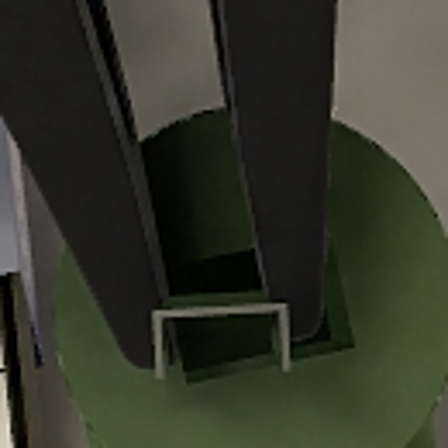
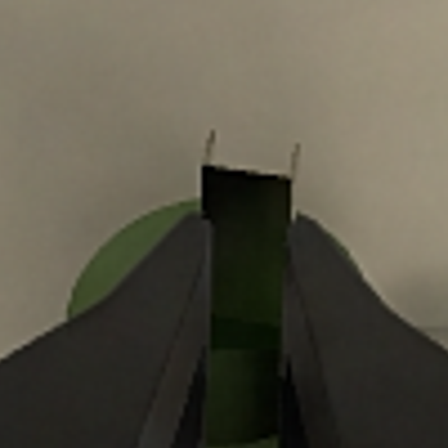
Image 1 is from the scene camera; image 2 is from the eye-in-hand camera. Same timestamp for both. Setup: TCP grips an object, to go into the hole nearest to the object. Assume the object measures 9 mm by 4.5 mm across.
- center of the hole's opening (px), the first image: (259, 307)
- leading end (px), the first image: (221, 320)
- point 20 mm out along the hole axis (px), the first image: (282, 314)
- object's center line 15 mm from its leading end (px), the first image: (221, 331)
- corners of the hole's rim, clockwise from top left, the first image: (162, 268), (330, 232), (355, 347), (186, 384)
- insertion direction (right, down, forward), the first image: [-0.09, 0.08, 0.99]
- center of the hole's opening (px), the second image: (217, 313)
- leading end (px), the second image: (247, 303)
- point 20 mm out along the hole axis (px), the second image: (205, 199)
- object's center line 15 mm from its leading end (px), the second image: (249, 217)
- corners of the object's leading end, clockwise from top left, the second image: (210, 281), (290, 293), (284, 326), (203, 313)
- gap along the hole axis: 1.4 mm
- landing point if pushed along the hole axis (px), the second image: (247, 311)
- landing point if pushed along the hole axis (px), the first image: (220, 320)
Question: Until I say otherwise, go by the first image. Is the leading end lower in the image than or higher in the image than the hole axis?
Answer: lower
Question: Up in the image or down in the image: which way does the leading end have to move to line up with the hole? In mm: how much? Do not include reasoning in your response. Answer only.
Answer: 1.0 mm up
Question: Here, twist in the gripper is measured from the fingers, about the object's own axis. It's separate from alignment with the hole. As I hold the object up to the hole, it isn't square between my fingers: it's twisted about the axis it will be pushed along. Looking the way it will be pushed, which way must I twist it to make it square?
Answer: Counterclockwise
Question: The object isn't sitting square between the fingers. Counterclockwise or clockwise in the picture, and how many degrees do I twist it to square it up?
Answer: Counterclockwise, 9°
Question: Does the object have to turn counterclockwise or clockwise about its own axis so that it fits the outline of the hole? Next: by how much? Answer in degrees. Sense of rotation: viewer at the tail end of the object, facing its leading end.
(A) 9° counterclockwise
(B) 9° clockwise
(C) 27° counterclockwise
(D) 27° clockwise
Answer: A
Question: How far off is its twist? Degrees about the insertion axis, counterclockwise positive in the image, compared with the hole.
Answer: -9
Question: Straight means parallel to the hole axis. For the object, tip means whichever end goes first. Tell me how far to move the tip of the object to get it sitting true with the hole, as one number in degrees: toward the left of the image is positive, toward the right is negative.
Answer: 4°
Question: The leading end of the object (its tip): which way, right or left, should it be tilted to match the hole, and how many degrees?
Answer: Left, 4°
